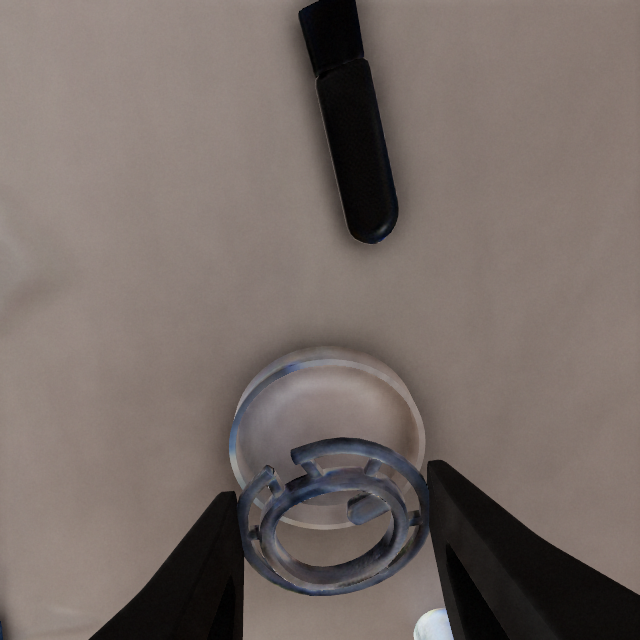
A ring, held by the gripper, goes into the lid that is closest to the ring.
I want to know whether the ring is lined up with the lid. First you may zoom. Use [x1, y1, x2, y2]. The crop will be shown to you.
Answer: [120, 220, 510, 610]
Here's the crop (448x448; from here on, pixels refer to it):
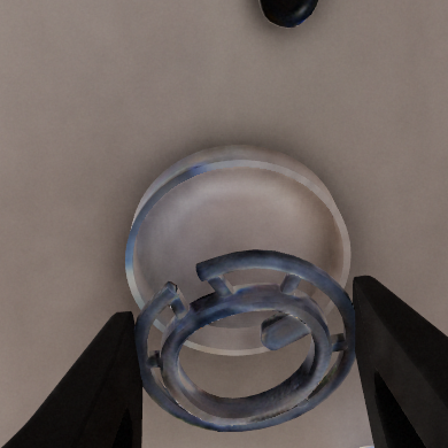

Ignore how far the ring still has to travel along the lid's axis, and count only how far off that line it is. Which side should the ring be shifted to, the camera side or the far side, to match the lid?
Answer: The far side, 2 mm.

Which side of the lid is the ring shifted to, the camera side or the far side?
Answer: The camera side, 2 mm.
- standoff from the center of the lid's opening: 27 mm
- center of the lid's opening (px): (238, 263)
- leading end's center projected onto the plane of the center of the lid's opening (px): (234, 255)
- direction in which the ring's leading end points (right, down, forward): [-0.05, -0.44, 0.90]
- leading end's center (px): (241, 341)

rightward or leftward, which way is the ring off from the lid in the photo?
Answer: leftward

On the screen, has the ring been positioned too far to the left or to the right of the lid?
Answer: It has been positioned too far to the left.

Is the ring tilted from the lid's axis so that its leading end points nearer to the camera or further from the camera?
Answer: nearer
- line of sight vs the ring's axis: 45 degrees
